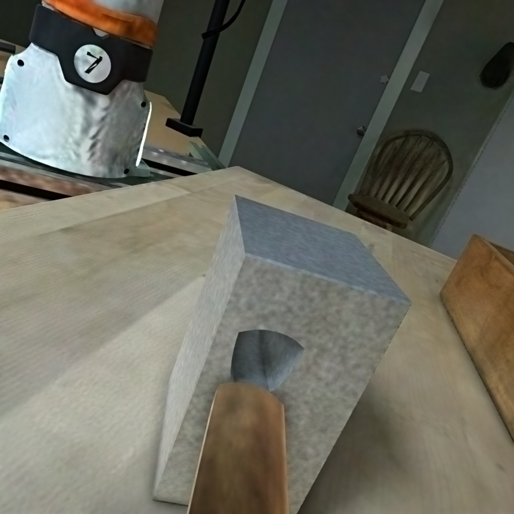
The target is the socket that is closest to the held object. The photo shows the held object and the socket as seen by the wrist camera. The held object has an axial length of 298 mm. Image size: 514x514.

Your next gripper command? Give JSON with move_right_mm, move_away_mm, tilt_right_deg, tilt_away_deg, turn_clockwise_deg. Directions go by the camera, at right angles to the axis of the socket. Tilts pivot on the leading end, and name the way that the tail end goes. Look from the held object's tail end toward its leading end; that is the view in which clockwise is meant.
{"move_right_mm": 5.4, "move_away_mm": -1.9, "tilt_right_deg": 8, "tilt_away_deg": 2, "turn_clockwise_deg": 0}
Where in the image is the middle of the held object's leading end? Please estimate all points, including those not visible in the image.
(242, 411)
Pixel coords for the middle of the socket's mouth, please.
(263, 360)
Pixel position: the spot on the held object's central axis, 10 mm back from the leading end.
(238, 453)
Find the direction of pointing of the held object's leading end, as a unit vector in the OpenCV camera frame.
[0.05, -0.37, 0.93]
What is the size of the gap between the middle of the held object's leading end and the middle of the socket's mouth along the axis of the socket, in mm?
12 mm
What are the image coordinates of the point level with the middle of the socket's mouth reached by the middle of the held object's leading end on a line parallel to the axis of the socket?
(239, 371)
